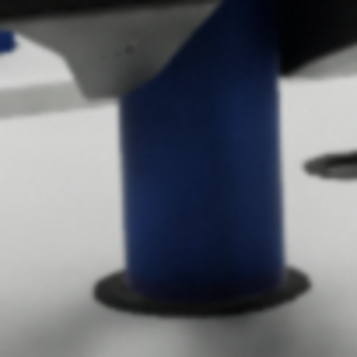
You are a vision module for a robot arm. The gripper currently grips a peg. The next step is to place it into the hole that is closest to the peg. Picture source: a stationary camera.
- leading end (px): (206, 284)
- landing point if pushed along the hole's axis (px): (206, 286)
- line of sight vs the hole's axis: 74 degrees
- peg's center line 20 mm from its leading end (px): (197, 91)
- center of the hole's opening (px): (202, 287)
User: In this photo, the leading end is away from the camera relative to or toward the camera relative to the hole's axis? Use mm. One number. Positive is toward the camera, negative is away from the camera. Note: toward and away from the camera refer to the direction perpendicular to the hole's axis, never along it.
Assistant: -0.3
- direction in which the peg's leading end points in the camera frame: [0.03, 0.96, 0.28]
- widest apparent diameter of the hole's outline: 170 px
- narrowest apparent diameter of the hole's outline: 46 px
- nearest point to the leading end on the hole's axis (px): (202, 285)
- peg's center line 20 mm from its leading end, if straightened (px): (197, 91)
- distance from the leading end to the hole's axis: 0.5 mm
